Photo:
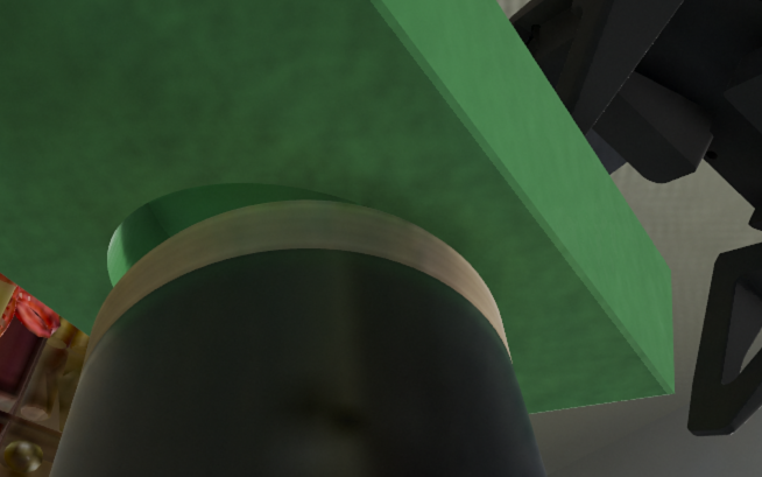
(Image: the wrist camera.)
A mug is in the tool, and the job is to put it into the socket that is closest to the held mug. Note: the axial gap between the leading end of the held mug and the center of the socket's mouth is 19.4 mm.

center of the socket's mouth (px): [293, 306]
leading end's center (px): [299, 360]
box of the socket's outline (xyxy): [107, 183, 485, 398]
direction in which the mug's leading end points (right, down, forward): [-0.08, -0.55, 0.83]
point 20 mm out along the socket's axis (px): [272, 389]
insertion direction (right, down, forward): [0.16, -0.77, 0.62]
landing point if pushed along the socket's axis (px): [319, 276]
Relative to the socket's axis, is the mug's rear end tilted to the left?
no
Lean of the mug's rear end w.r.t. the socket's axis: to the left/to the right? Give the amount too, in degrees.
right, 9 deg
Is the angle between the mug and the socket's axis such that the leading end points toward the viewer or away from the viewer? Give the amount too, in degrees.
away, 20 deg
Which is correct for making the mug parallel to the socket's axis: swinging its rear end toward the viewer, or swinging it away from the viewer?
away
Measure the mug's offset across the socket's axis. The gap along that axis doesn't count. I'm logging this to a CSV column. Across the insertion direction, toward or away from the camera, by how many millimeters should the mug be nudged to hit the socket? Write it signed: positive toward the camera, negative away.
-13
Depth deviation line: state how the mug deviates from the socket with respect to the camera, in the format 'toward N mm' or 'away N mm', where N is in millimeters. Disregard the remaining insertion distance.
toward 13 mm
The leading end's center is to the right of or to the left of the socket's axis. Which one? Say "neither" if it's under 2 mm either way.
right
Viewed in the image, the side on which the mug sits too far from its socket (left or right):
Right
